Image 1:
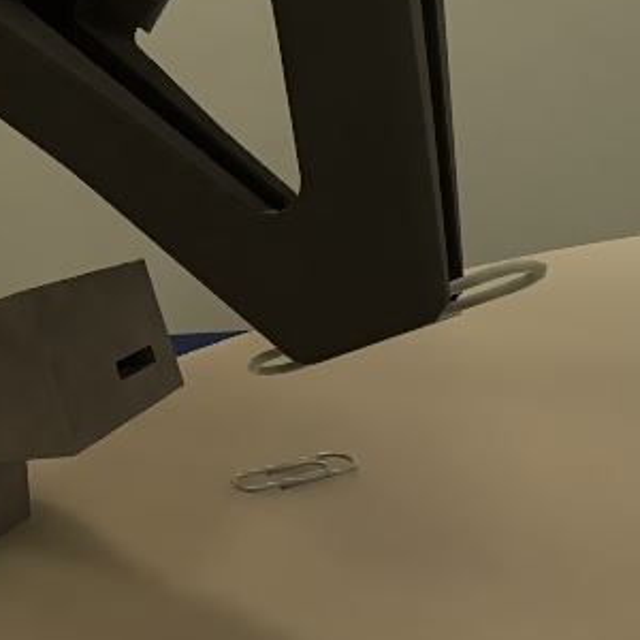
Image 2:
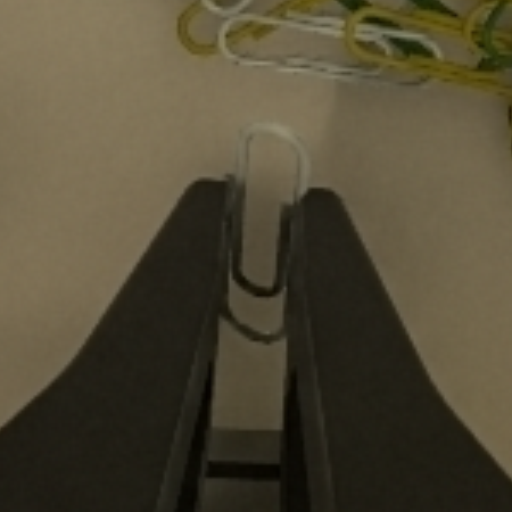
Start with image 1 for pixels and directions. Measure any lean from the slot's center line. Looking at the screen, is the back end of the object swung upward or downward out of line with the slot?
upward
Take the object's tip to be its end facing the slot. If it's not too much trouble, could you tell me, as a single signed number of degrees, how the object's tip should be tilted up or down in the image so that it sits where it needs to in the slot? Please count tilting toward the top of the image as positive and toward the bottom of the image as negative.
+10°
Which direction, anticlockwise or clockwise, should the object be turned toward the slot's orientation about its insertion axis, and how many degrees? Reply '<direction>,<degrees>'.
anticlockwise,25
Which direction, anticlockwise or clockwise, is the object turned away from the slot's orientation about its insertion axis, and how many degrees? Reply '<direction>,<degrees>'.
clockwise,25
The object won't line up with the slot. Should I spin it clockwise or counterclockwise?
Spin it 25° counterclockwise.
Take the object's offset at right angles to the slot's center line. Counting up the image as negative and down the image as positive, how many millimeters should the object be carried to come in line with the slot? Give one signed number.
-3.8 mm
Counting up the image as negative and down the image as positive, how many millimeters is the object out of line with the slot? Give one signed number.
+3.8 mm
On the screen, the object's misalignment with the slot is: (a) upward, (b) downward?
(b) downward
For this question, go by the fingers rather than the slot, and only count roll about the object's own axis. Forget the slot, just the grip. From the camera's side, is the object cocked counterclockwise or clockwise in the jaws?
clockwise
